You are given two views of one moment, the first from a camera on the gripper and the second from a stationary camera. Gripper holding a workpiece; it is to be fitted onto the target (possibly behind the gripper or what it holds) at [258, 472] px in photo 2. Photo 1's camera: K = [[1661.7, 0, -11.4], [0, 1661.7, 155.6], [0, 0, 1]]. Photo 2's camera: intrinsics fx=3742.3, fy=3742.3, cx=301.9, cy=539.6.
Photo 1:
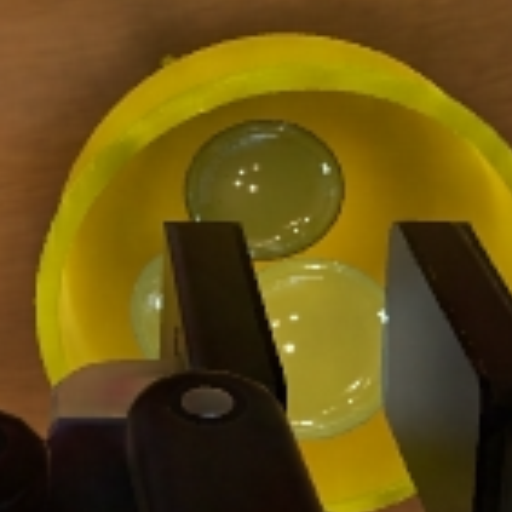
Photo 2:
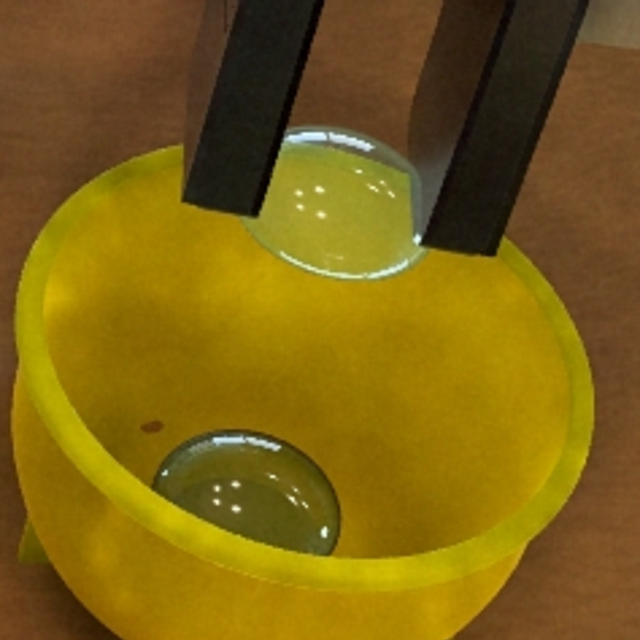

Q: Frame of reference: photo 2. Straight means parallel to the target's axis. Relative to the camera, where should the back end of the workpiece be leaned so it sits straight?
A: Toward the camera

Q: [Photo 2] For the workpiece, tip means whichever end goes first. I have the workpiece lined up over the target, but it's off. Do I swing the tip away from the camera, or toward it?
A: Away from the camera.

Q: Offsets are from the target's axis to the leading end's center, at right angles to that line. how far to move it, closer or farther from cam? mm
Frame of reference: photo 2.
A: closer, 1.4 mm

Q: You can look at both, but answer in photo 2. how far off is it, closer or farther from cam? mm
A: farther, 1.4 mm
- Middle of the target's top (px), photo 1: (269,211)
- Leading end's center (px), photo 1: (302,340)
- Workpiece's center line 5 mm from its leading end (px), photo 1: (310,360)
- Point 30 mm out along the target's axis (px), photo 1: (305,329)
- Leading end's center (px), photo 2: (328,224)
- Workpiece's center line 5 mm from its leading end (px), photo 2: (341,186)
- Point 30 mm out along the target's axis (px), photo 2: (327,276)
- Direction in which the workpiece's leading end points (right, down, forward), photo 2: [-0.25, 0.70, 0.67]
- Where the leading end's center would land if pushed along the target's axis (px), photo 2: (248,458)
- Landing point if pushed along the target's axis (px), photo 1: (260,199)
